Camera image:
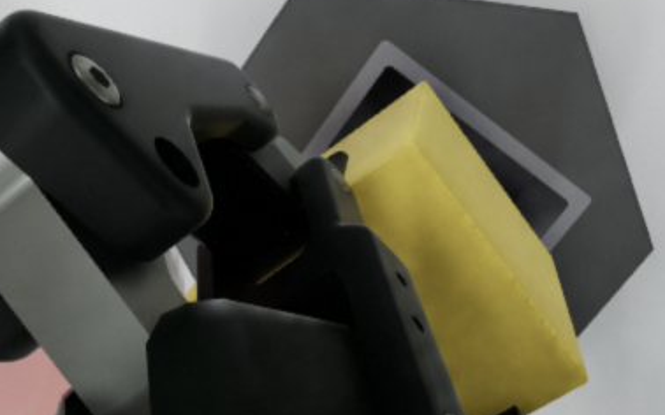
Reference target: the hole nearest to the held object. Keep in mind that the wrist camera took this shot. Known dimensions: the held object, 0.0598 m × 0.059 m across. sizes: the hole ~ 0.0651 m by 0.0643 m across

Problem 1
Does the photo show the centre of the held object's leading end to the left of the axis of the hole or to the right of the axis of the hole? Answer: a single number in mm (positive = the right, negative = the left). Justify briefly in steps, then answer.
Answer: Leading end at [401, 232], hole at [412, 227]
Gap along the axis ≈ 8.0 mm
Pushed straight in, it lands at [398, 224]
Its miss has a component of 12.0 px to the left
Scale that way ≈ 3.53 px/mm
Offset = 12.0 / 3.53 = 3.4 mm
Answer: -3.4
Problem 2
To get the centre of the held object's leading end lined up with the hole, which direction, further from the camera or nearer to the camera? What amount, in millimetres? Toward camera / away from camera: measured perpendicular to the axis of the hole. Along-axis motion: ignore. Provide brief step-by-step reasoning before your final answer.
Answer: Leading end at [401, 232], hole at [412, 227]
Gap along the axis ≈ 8.0 mm
Pushed straight in, it lands at [398, 224]
Its miss has a component of 7.1 px nearer to the camera
Scale that way ≈ 3.37 px/mm
Offset = 7.1 / 3.37 = 2.1 mm
Answer: Further, 2.1 mm
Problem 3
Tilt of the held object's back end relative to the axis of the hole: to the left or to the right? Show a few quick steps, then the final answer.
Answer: Leading end at [401, 232]
10 mm back along its center line: [398, 246]
If it were straight, that would be at [404, 244]
The difference has a component of 6.5 px to the left
At about 3.84 px/mm, that's 6.5 / 3.84 = 1.7 mm
Its back end leans asin(1.7 / 10) = 10° that way, so its leading end points to the right
Answer: Left
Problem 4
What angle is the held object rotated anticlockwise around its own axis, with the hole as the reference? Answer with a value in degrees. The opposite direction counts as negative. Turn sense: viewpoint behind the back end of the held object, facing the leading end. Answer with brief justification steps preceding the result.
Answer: Across its leading end, its midline runs from [333, 145] to [464, 313]
Matched to the hole, that would run from [311, 167] to [486, 294]
So it's rolled about 16° clockwise
Answer: -16
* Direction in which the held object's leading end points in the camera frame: [0.07, -0.39, 0.92]
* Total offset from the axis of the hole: 4.0 mm
